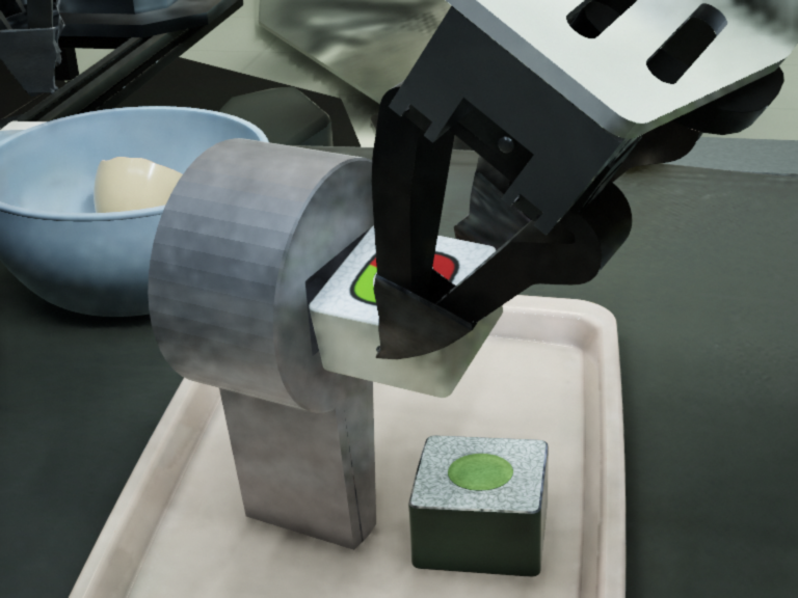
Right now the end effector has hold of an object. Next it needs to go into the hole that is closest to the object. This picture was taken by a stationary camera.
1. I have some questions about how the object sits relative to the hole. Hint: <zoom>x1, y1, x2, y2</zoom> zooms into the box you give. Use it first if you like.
<zoom>220, 160, 460, 400</zoom>
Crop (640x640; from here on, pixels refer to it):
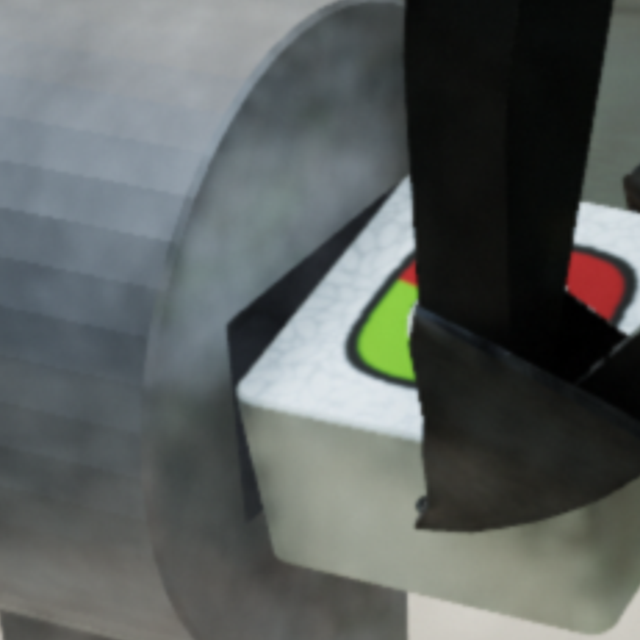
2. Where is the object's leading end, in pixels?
(338, 359)
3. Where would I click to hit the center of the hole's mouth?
(337, 338)
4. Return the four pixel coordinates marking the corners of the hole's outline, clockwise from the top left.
(225, 323), (423, 161), (436, 352), (245, 525)
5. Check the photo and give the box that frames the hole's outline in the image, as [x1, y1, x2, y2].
[225, 161, 436, 525]
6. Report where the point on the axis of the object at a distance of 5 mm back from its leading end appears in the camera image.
(382, 369)
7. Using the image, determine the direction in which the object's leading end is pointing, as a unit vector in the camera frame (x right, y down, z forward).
[-0.88, -0.19, 0.43]
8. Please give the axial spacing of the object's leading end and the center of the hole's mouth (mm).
1.1 mm
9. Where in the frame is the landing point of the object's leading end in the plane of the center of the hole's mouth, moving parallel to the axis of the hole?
(329, 357)
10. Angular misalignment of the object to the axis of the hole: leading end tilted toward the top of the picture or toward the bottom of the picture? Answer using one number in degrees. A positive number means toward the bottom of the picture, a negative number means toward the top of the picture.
0
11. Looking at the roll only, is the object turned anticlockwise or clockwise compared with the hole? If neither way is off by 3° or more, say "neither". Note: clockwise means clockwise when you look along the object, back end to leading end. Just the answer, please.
Anticlockwise
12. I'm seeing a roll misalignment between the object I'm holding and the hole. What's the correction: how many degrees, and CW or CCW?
12° CW
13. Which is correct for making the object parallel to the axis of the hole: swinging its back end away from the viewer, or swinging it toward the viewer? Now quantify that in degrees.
Toward, 1°
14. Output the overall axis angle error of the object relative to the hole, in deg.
1°
